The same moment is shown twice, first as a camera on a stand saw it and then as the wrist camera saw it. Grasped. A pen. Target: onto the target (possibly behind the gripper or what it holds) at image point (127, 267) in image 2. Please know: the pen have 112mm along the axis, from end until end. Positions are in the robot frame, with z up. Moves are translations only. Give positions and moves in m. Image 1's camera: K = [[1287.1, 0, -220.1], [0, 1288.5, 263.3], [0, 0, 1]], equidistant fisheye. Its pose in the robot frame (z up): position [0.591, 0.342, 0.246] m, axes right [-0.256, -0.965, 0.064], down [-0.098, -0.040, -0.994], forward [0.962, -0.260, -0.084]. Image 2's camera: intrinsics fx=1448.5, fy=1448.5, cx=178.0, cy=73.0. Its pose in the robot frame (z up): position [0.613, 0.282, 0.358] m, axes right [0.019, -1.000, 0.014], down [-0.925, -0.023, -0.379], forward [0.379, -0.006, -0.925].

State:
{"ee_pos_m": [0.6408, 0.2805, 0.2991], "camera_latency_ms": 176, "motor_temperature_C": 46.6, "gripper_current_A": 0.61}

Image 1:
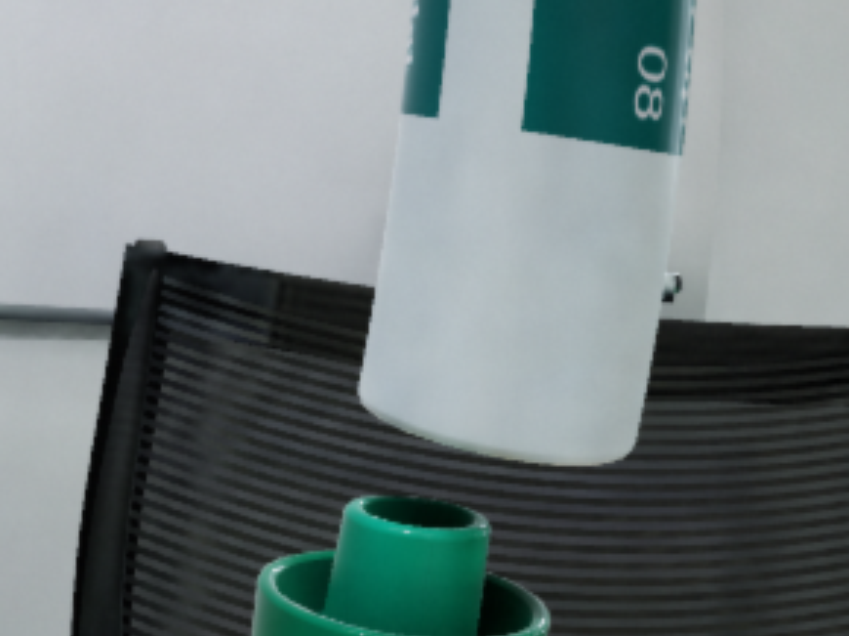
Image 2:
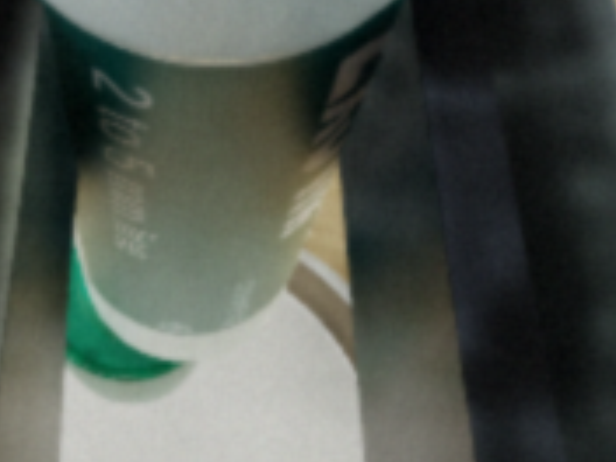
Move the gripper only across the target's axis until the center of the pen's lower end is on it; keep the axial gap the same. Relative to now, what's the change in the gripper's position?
[0.0004, 0.0053, 0.0000]
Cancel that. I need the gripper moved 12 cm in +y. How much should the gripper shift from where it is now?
[0.0000, 0.1200, 0.0000]
